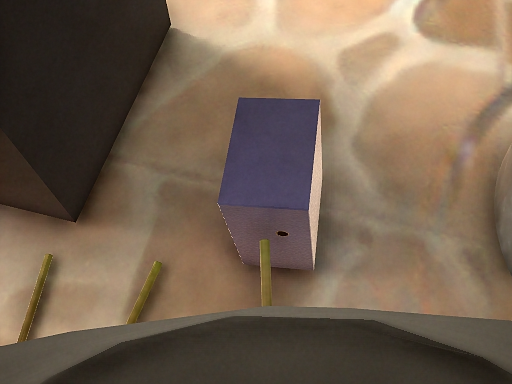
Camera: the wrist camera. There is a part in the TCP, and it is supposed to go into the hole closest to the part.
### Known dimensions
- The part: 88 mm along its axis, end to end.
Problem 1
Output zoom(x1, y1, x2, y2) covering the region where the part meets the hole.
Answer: zoom(170, 200, 310, 340)
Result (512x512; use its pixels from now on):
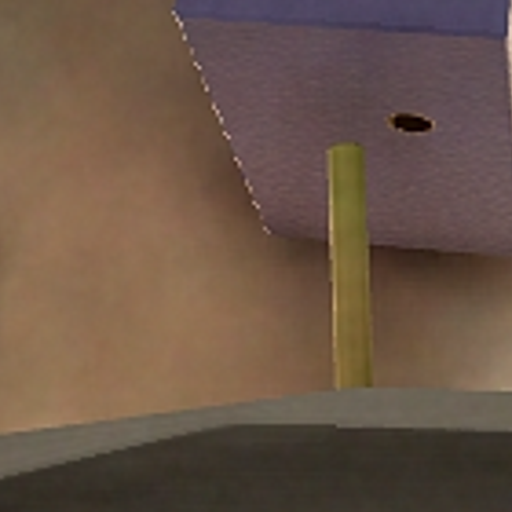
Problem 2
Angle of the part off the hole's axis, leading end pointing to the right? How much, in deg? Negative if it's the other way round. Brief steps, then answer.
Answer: Leading end at (346, 149)
20 mm back along its center line: (350, 336)
If it were straight, that would be at (319, 334)
The difference has a component of 31.1 px to the right
At about 10.06 px/mm, that's 31.1 / 10.06 = 3.1 mm
Its back end leans asin(3.1 / 20) = 9° that way, so its leading end points to the left
Answer: -9
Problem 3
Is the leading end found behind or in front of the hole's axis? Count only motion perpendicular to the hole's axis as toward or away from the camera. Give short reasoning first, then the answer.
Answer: Leading end at (346, 149), hole at (410, 123)
Gap along the axis ≈ 6.0 mm
Pushed straight in, it lands at (353, 97)
Its miss has a component of 17.4 px toward the viewer
Scale that way ≈ 3.81 px/mm
Offset = 17.4 / 3.81 = 4.6 mm
Answer: in front
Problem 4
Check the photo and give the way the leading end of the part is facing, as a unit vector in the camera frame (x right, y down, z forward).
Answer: [-0.01, -0.88, 0.47]
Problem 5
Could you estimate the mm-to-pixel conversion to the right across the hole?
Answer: 9.2
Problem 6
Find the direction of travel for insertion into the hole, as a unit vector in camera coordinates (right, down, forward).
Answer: [0.14, -0.87, 0.47]
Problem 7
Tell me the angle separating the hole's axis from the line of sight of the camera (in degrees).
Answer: 66
